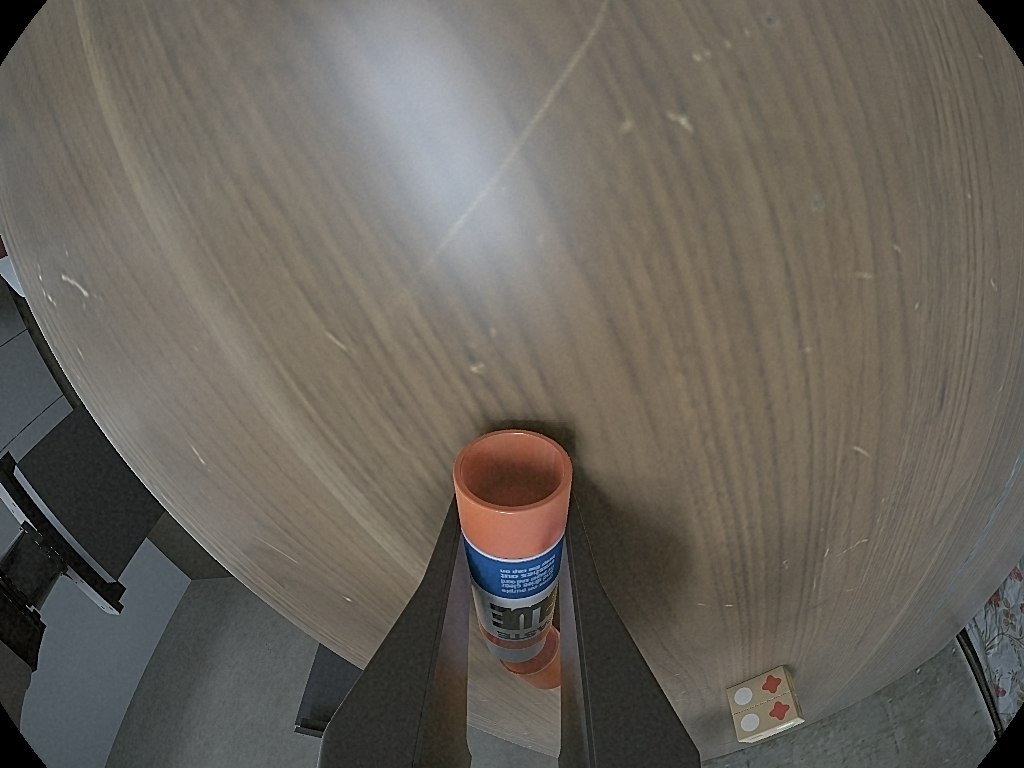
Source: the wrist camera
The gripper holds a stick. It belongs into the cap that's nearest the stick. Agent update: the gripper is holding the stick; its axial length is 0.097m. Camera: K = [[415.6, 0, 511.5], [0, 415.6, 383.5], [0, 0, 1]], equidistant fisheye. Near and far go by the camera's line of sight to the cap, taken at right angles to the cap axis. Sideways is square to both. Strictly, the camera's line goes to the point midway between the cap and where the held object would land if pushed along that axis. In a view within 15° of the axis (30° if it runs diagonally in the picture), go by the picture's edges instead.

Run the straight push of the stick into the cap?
No. Swing the stick's rear end 16 degrees left and 19 degrees farther from the camera, pivoting on its leading end. Then push it straight in.
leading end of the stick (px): (515, 635)
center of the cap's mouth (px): (527, 645)
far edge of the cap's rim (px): (509, 629)
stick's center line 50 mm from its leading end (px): (514, 574)
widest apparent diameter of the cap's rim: 59 px
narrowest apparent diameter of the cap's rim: 48 px
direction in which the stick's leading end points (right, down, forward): [0.01, 0.84, 0.54]
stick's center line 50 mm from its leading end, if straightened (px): (449, 572)
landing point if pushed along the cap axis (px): (527, 646)
